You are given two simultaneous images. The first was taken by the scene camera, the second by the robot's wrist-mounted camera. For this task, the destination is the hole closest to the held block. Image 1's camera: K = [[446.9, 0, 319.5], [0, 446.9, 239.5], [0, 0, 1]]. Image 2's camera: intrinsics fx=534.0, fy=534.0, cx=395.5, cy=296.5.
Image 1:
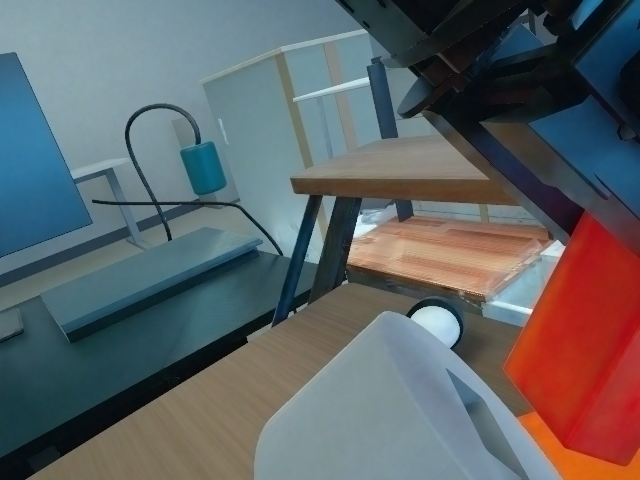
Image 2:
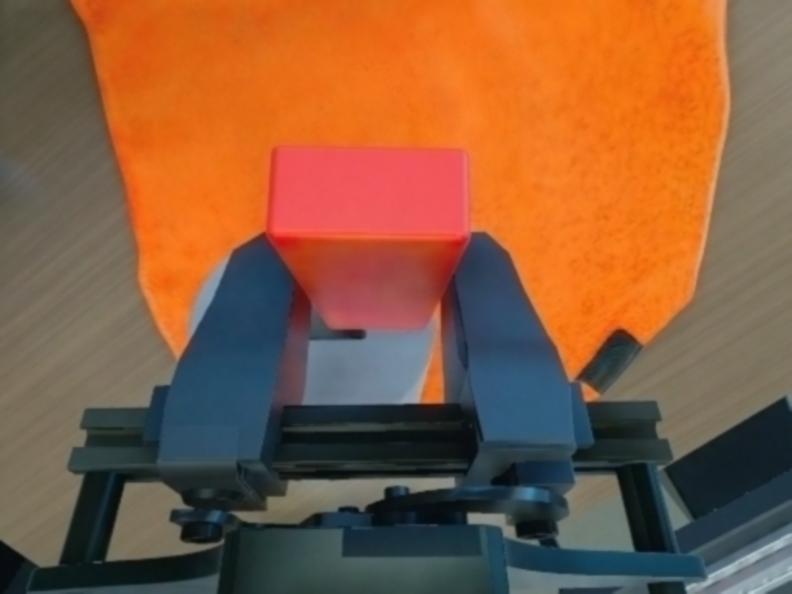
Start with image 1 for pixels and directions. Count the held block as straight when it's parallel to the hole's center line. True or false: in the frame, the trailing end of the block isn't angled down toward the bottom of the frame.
True

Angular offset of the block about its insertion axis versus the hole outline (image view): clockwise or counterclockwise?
clockwise

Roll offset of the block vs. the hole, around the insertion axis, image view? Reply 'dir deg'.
cw 3

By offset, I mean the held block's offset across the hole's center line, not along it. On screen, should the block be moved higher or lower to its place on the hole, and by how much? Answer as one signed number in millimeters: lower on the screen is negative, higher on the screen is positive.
+8 mm

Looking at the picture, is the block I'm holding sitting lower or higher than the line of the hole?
lower

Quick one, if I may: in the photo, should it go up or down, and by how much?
Up, 8 mm

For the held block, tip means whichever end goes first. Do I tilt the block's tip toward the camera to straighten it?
Yes.

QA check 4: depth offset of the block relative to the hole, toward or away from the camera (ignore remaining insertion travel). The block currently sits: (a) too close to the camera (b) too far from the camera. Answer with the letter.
a
